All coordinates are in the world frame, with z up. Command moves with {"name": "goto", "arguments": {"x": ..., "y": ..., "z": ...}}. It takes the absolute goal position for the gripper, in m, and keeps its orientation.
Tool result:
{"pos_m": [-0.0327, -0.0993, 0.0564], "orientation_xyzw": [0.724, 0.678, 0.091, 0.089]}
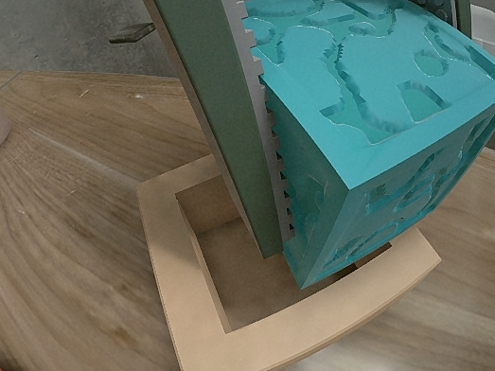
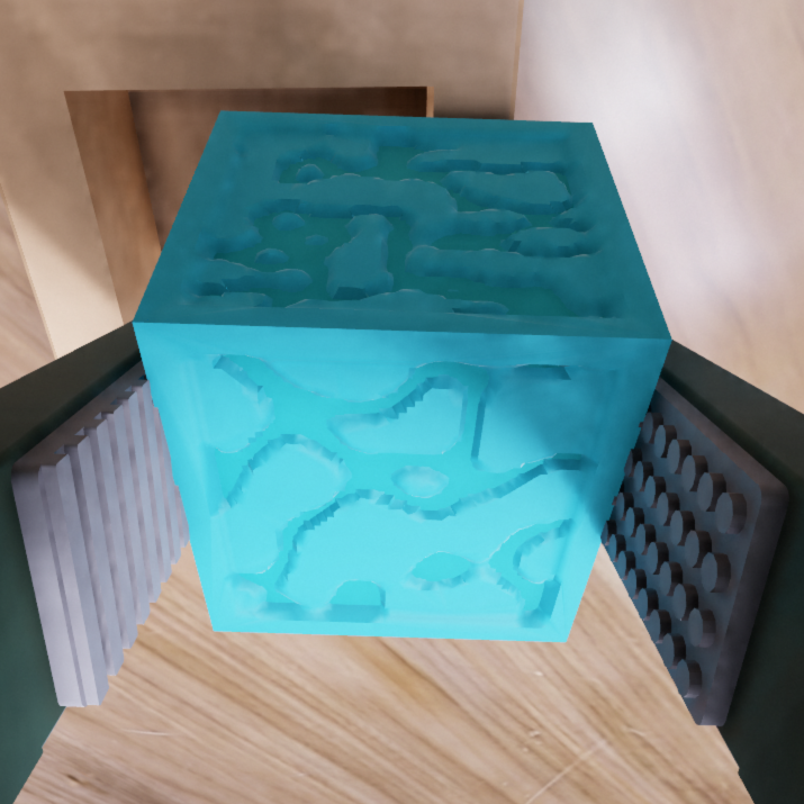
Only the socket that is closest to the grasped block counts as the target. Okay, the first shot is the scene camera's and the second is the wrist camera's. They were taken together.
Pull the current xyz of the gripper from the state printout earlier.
[-0.0327, -0.0993, 0.0564]

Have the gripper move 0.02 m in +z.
{"name": "goto", "arguments": {"x": -0.0327, "y": -0.0993, "z": 0.0764}}
